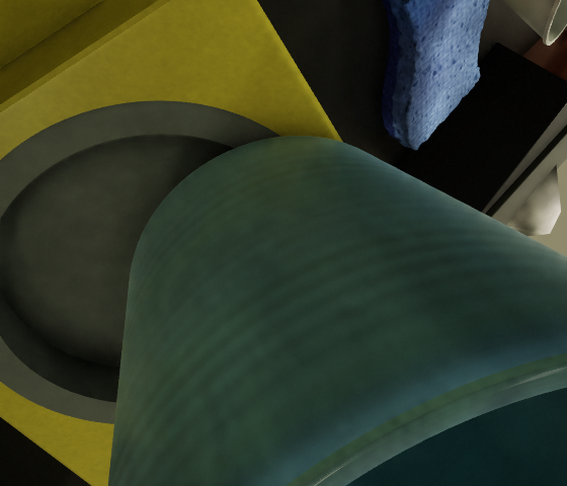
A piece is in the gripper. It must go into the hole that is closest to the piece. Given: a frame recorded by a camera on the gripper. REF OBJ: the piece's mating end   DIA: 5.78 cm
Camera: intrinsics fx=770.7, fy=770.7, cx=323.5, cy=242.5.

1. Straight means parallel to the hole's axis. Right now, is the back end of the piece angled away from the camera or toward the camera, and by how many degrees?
Toward the camera, 5 degrees
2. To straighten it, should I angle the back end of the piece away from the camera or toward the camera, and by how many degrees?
Away from the camera, 5 degrees
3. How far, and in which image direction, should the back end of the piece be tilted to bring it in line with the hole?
4° to the left
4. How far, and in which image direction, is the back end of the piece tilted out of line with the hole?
4° to the right
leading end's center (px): (281, 275)
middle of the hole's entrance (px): (159, 282)
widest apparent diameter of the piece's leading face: 300 px
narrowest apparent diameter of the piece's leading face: 250 px
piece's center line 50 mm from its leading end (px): (384, 459)
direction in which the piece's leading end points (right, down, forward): [-0.31, -0.44, 0.84]
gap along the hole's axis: 3.0 mm
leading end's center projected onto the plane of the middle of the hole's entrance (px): (278, 266)
